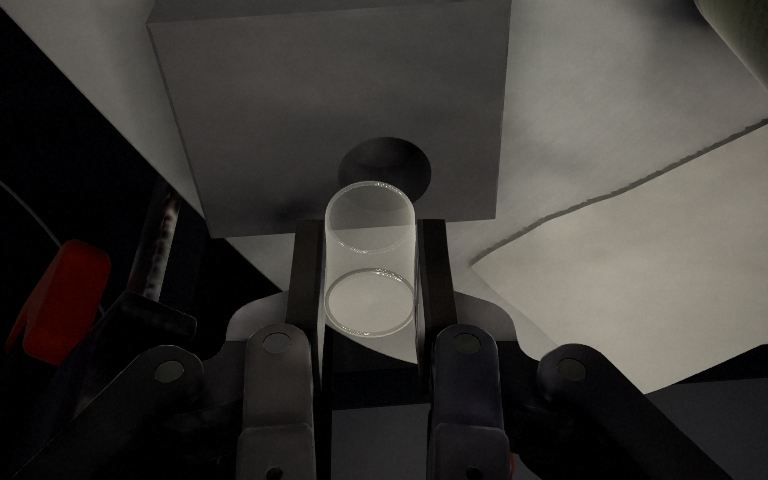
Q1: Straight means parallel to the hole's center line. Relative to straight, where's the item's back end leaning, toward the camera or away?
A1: It's leaning toward the camera.

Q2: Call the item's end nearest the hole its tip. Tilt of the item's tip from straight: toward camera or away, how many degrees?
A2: Away, 5°

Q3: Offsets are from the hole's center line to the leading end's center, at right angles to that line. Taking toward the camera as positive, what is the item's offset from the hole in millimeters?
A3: -8.7 mm

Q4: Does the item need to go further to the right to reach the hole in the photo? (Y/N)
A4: Y
